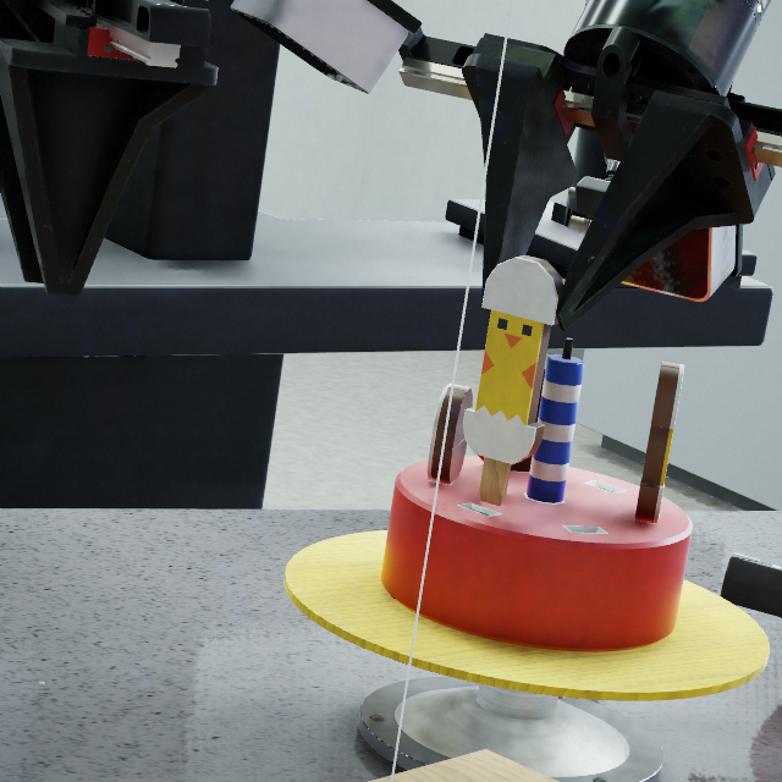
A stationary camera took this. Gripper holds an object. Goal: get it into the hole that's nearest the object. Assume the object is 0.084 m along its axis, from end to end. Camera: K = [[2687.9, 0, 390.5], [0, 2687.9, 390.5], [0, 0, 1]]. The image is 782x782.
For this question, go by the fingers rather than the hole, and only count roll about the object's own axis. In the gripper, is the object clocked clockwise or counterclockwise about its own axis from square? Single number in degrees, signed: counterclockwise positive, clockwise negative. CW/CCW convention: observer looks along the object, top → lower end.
0
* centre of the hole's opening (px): (480, 509)
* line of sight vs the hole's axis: 75°
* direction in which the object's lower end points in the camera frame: [-0.15, 0.96, 0.23]
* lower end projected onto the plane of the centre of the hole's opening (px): (488, 515)
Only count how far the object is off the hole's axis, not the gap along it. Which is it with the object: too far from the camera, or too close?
Too close to the camera, 5.2 mm.
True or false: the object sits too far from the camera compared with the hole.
False
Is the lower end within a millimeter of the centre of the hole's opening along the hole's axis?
no
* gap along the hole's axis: 4.1 mm
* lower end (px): (490, 503)
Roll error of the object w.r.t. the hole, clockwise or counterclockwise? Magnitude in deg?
12° counterclockwise
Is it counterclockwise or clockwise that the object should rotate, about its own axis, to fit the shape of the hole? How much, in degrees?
12° clockwise
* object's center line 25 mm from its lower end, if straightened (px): (502, 431)
